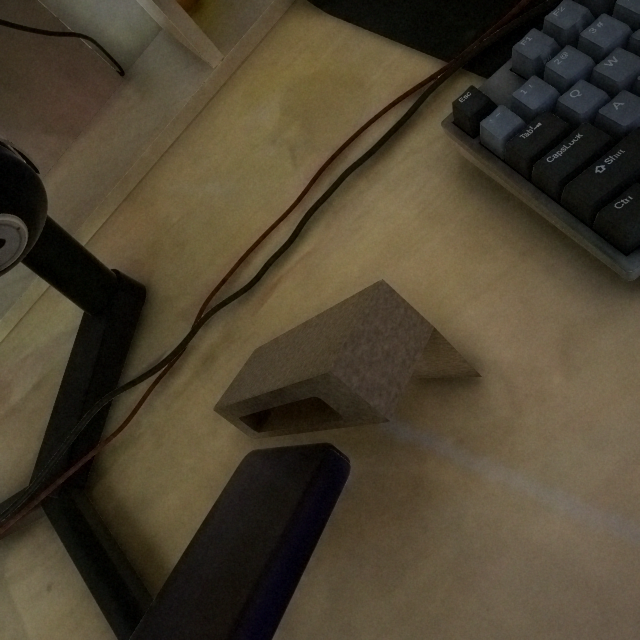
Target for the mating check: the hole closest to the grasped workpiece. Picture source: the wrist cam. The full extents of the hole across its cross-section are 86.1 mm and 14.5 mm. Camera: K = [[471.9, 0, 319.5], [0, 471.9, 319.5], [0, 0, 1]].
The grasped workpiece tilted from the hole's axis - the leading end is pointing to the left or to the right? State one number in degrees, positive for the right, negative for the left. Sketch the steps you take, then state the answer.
Leading end at (294, 451)
50 mm back along its center line: (230, 566)
If it were straight, that would be at (228, 566)
The difference has a component of 1.2 px to the right
At about 2.67 px/mm, that's 1.2 / 2.67 = 0.4 mm
Its back end leans asin(0.4 / 50) = 0° that way
Answer: 0
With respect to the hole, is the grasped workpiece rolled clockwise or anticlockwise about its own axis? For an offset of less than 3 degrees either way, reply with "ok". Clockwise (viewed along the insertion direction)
ok
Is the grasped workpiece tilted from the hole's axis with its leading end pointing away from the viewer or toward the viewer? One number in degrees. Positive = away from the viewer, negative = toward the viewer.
1
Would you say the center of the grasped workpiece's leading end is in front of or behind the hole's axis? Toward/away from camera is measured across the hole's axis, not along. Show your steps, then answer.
Leading end at (294, 451), hole at (281, 417)
Gap along the axis ≈ 8.8 mm
Pushed straight in, it lands at (304, 433)
Its miss has a component of 1.7 px away from the viewer
Scale that way ≈ 0.71 px/mm
Offset = 1.7 / 0.71 = 2.4 mm
Answer: behind
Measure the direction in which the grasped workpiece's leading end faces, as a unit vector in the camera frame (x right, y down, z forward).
[0.46, -0.73, 0.51]
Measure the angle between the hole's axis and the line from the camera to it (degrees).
72 degrees
